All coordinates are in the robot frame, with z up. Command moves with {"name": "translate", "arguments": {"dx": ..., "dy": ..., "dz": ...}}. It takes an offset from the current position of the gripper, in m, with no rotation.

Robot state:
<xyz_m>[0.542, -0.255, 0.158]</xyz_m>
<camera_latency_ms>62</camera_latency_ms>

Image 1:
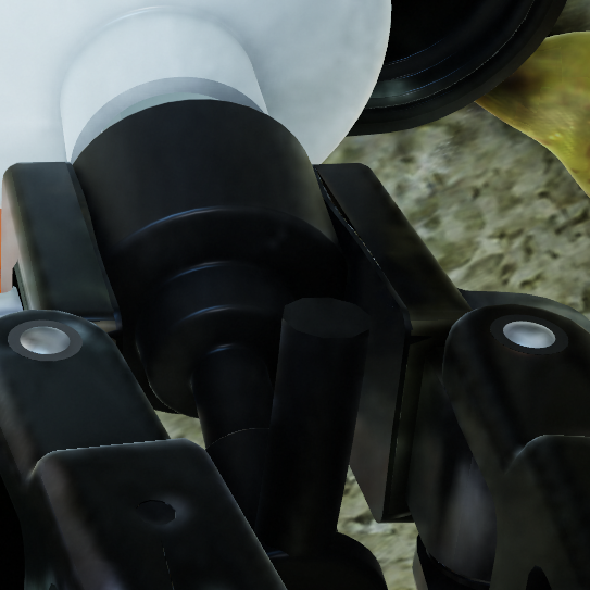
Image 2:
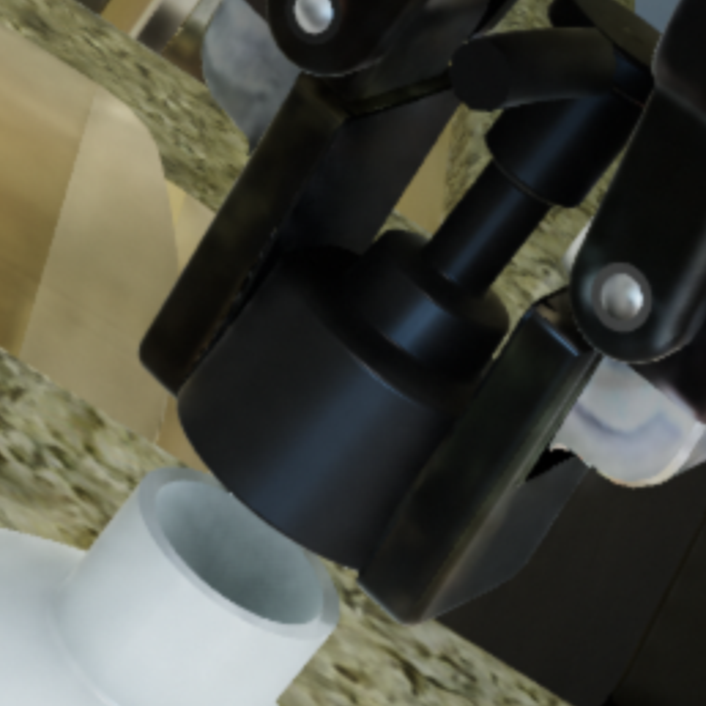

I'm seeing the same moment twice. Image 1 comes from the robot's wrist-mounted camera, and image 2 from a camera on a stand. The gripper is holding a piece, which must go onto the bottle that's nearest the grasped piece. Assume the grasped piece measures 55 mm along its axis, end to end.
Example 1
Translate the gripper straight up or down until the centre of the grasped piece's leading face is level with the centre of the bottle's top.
{"name": "translate", "arguments": {"dx": 0.000, "dy": 0.000, "dz": -0.011}}

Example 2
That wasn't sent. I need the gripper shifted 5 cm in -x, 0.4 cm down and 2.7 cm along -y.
{"name": "translate", "arguments": {"dx": -0.050, "dy": -0.027, "dz": -0.004}}
